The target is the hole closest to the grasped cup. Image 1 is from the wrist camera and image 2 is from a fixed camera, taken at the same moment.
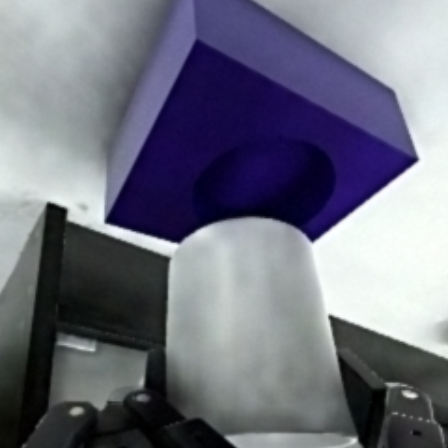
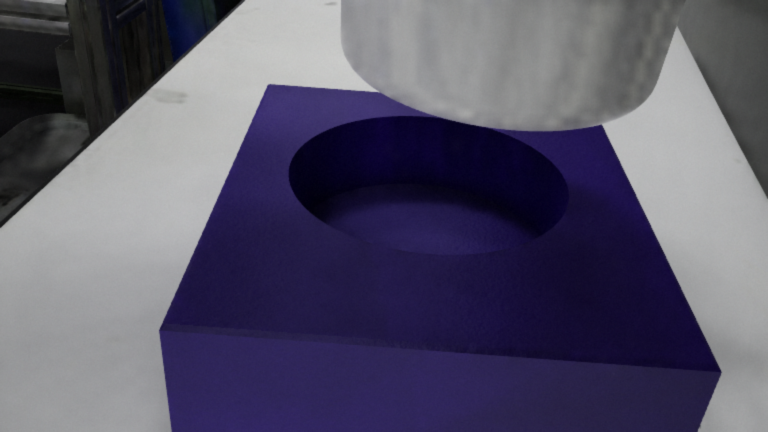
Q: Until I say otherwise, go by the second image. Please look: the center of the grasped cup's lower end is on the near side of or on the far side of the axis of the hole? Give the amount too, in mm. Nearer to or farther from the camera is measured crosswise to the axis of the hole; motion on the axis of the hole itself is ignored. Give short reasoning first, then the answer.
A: The second image: leading end at [492, 71], hole at [428, 174]
The first image: leading end at [239, 258], hole at [261, 197]
Let g be the gap along the axis, d the offset away from the second image's camera, and s the offset to the right in the second image
s ≈ 11.1 mm
In the second image it looks 22.5 mm out along the axis: 0.88 g + 0.48 d - 0.02 s = 22.5
In the first image it looks -13.3 mm across the axis (right is positive): 0.66 d - 0.75 s = -13.3
Solving: g = 29.9 mm, d = -7.5 mm
So: Near side, 7.5 mm
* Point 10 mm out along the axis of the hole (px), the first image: [264, 214]
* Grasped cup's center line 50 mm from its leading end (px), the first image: [248, 364]
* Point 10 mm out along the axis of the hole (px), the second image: [432, 136]
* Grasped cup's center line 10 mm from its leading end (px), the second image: [501, 24]
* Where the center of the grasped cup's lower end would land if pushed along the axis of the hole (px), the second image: [474, 196]
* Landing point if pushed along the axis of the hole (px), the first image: [234, 205]
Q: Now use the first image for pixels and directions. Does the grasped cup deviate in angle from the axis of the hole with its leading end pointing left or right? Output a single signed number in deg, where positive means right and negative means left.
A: 1
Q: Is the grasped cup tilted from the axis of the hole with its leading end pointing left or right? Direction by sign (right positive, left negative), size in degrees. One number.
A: 1
